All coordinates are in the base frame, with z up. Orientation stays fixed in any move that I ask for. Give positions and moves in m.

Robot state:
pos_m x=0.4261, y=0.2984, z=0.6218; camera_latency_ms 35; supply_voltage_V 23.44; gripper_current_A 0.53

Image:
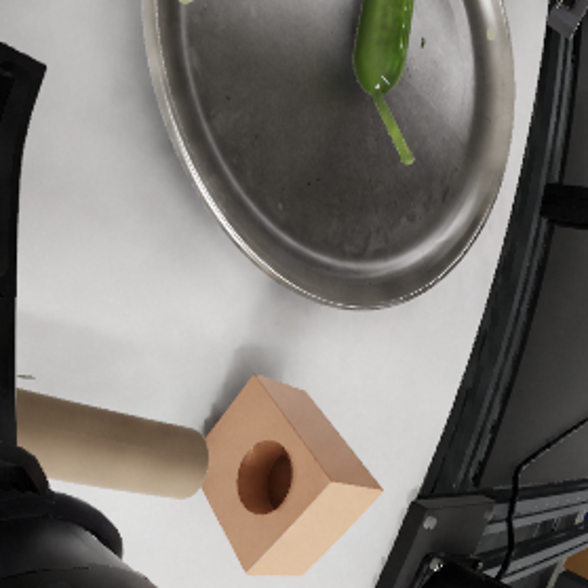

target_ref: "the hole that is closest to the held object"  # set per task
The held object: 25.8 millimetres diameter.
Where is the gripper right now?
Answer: x=0.4261, y=0.2984, z=0.6218
